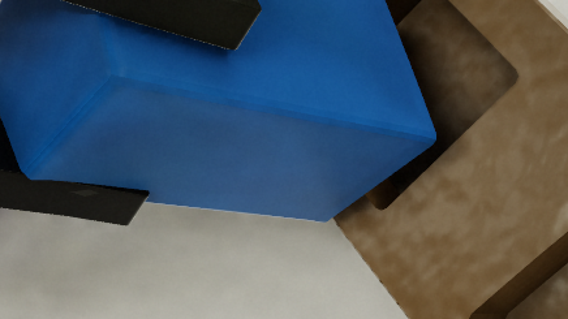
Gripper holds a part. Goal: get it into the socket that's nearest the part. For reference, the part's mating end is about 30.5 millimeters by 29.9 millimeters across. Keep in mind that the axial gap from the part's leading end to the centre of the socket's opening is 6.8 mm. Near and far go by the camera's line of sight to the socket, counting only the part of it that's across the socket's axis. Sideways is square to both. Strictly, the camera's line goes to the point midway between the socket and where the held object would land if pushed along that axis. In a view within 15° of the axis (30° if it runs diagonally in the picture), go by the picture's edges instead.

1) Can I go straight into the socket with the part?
No. Swing the part's tail end 6 degrees toward the top of the picture and 16 degrees toward the viewer, pivoting on its leading end. Twist it 16 degrees anticlockwise, as seen from its tail end. Shift the part 7.4 mm toward the top of the picture. Then slide it straight in.
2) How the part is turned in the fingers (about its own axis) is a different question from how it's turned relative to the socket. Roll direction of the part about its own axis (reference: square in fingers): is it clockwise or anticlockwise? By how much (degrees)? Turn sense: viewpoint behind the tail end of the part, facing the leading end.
clockwise, 15 degrees
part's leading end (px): (353, 112)
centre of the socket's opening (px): (390, 81)
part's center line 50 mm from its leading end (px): (104, 59)
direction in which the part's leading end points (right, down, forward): [0.78, 0.07, 0.63]
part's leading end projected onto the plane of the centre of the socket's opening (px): (371, 118)
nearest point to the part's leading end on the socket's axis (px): (373, 73)
